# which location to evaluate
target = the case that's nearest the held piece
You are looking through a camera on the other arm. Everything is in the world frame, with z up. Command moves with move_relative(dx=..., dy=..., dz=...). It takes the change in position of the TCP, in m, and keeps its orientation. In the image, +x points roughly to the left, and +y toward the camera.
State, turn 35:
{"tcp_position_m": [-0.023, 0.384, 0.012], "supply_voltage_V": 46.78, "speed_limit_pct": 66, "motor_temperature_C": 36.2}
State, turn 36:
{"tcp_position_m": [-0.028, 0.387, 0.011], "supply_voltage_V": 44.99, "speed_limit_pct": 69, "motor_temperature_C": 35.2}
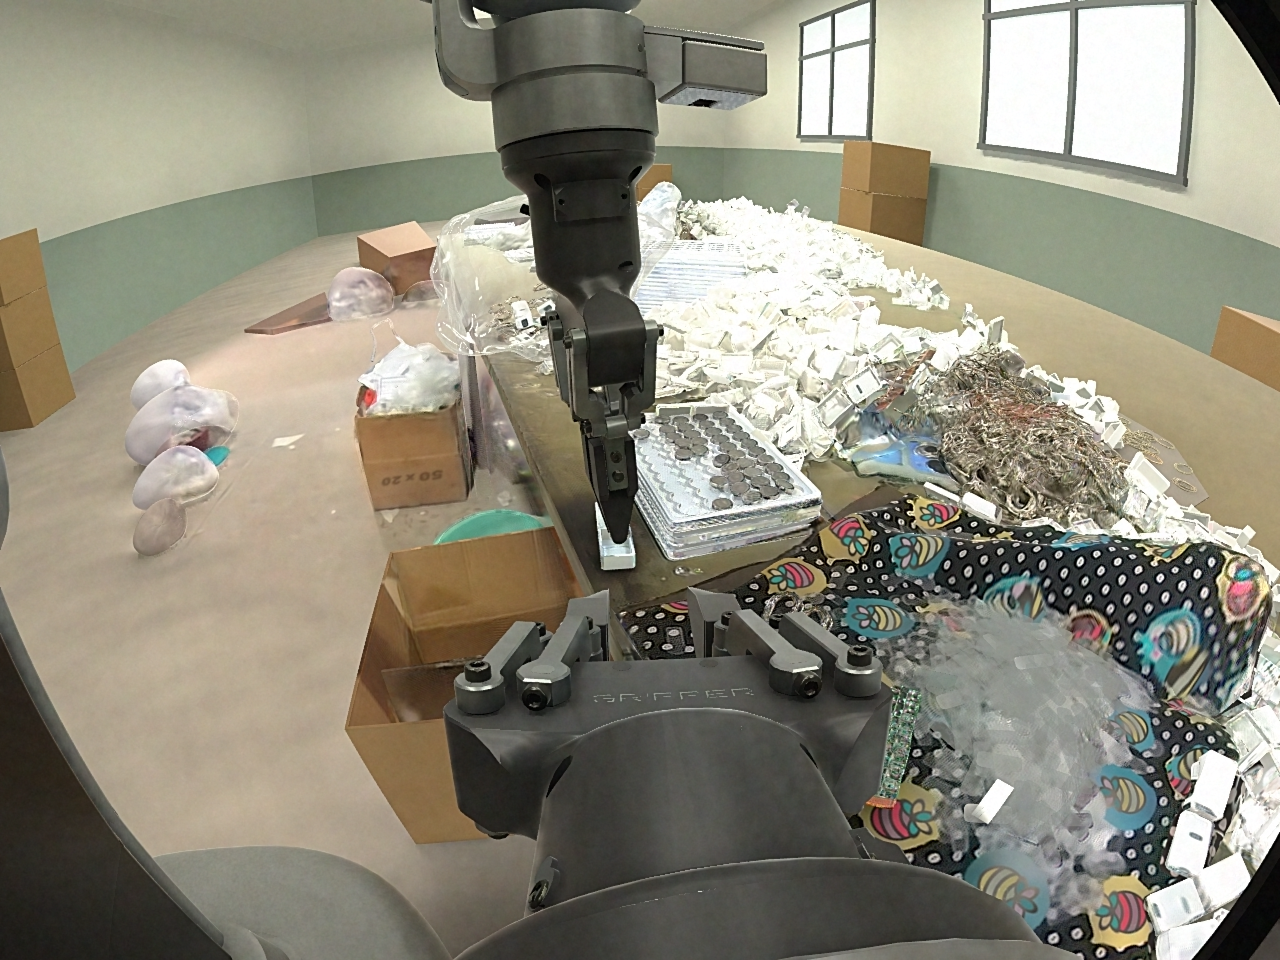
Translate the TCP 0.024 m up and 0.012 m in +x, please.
move_relative(dx=0.012, dy=0.000, dz=0.024)

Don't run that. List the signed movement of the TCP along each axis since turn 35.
[-0.005, 0.003, -0.001]

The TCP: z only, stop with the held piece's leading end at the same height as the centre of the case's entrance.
move_relative(dx=0.000, dy=0.000, dz=-0.003)
